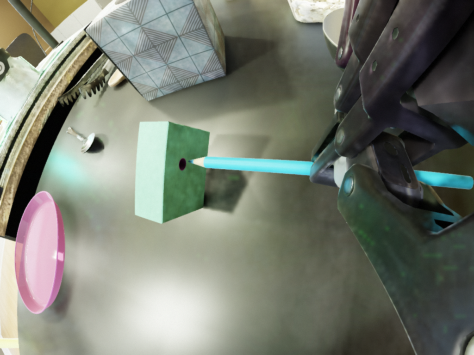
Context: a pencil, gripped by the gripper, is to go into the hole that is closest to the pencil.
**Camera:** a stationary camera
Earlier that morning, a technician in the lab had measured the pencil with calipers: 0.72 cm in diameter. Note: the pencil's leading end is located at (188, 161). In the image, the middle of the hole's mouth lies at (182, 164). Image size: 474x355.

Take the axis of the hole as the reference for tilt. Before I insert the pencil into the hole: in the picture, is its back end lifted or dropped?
Lifted

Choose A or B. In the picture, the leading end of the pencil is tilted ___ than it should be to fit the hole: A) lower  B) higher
A

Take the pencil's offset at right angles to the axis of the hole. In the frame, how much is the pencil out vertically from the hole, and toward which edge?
2.4 mm, toward the top edge

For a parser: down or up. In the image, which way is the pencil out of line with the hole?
up

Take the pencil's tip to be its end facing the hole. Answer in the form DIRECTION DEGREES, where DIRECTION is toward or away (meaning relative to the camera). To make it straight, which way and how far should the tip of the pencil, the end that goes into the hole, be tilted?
toward 5

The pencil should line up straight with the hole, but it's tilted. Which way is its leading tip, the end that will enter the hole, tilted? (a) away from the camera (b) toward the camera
a

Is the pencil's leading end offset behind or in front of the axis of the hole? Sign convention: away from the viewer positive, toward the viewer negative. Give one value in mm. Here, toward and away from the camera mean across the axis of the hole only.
0.5
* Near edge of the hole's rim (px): (179, 163)
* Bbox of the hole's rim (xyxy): [179, 158, 185, 170]
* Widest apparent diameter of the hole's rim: 12 px
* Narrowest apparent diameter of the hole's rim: 7 px
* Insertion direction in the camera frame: [-0.93, -0.13, 0.34]
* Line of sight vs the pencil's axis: 52°
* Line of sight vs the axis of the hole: 55°
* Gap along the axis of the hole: 4.1 mm
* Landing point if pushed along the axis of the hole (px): (183, 160)
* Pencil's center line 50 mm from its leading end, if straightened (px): (261, 170)
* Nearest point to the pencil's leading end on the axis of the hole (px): (187, 164)
